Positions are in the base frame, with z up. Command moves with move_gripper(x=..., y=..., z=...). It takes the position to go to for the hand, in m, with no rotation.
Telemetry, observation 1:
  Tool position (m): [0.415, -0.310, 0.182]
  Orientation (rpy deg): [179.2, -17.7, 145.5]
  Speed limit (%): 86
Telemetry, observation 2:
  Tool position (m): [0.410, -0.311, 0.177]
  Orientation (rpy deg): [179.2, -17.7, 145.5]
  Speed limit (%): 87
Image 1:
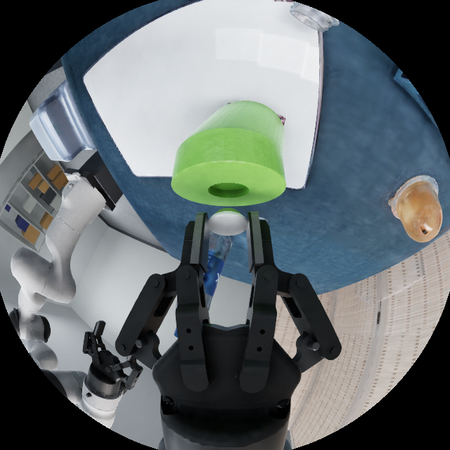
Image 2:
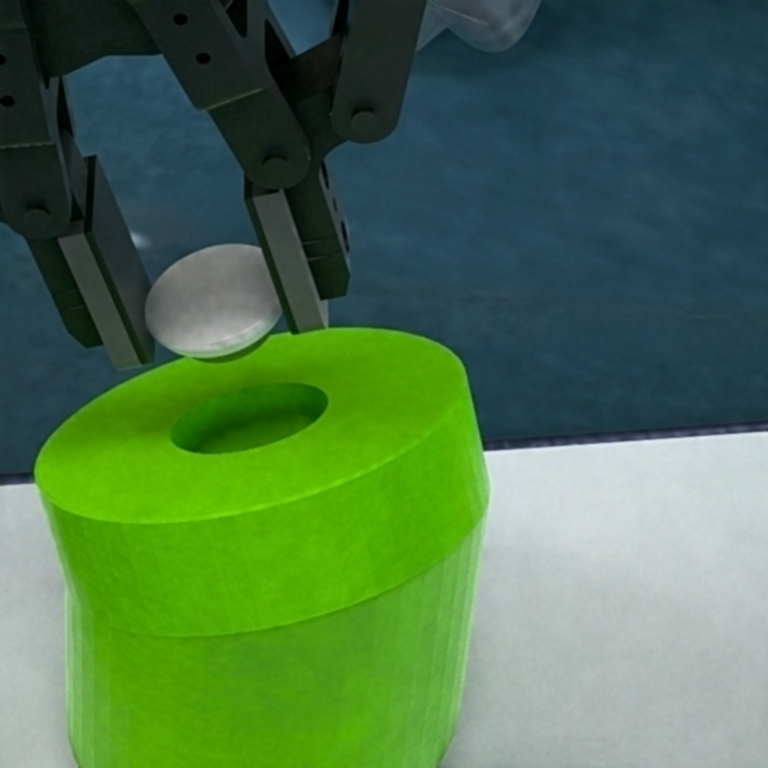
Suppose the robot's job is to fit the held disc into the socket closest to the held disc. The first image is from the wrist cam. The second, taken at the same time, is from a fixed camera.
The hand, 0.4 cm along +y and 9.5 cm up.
move_gripper(x=0.410, y=-0.307, z=0.272)
